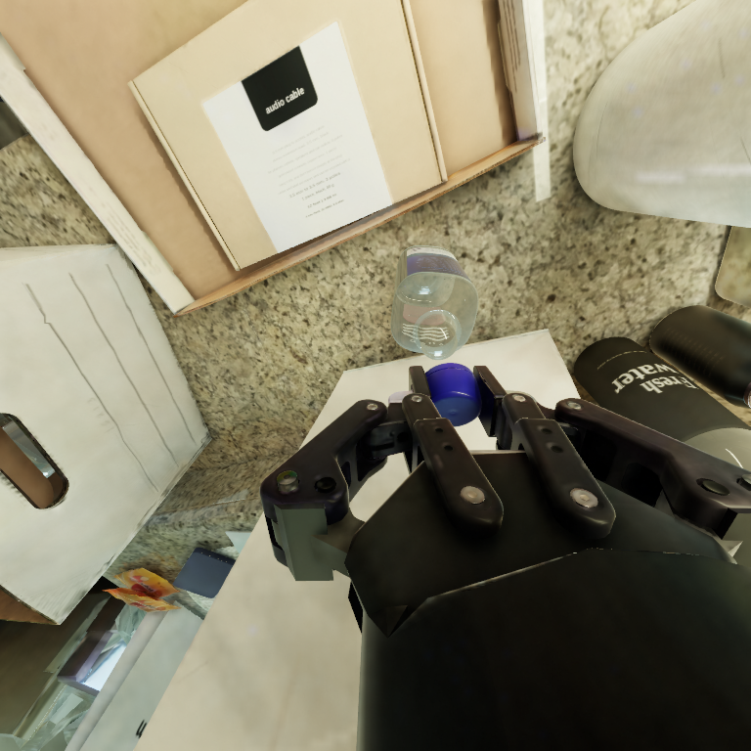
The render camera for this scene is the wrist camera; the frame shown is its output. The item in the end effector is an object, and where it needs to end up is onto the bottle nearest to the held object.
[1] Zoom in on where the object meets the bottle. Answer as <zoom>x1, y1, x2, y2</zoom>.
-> <zoom>350, 290, 500, 440</zoom>
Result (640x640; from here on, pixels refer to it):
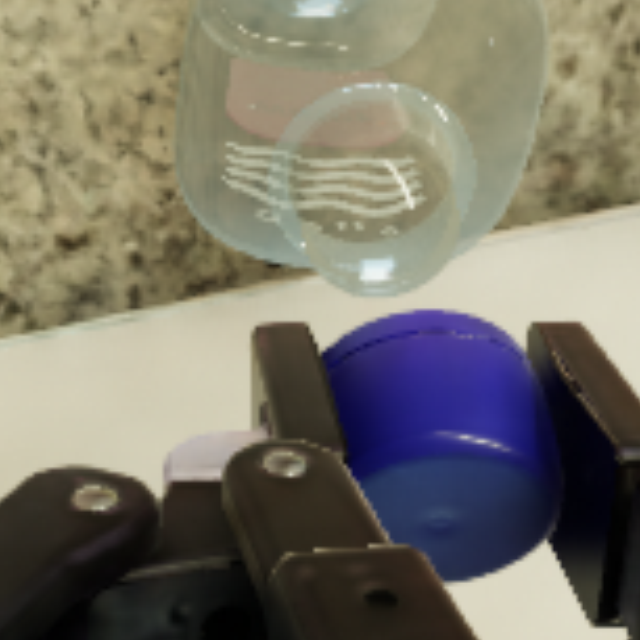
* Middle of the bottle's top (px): (381, 232)
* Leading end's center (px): (414, 386)
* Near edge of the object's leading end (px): (397, 307)
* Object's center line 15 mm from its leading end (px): (431, 477)
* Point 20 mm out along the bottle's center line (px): (395, 296)
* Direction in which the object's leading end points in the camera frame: [0.02, -0.72, 0.69]
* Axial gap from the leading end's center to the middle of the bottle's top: 37.1 mm
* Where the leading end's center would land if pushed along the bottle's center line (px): (386, 253)
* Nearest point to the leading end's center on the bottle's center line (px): (409, 362)
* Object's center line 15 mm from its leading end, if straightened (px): (429, 455)
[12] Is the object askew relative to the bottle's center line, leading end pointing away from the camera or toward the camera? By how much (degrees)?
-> 14° toward
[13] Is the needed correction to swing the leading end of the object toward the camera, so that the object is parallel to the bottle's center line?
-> No
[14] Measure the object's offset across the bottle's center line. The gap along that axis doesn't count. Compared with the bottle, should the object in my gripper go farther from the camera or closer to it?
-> It should go closer to the camera.
